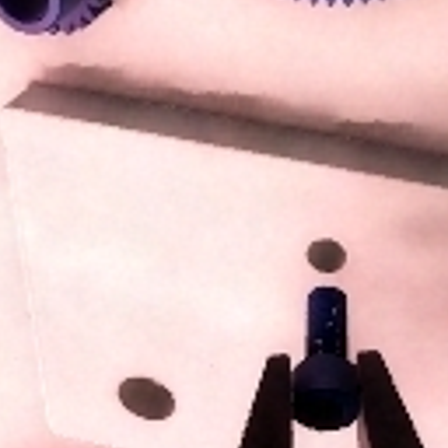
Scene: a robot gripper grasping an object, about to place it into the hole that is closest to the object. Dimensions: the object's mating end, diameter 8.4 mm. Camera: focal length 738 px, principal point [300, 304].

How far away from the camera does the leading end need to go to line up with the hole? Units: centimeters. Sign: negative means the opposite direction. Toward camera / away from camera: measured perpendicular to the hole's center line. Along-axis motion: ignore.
0.3
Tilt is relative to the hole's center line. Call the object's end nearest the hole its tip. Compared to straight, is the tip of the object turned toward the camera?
Yes
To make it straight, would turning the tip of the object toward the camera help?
No
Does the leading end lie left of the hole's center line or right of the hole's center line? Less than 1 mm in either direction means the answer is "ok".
Right
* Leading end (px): [326, 298]
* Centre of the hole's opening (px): [326, 256]
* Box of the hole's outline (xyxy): [306, 239, 346, 272]
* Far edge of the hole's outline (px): [322, 272]
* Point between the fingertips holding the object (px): [316, 360]
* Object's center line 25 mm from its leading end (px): [326, 395]
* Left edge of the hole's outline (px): [306, 251]
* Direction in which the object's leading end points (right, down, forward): [0.03, -0.70, 0.71]
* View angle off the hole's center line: 35°
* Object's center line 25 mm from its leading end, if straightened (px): [305, 382]
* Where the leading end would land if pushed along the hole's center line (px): [338, 249]
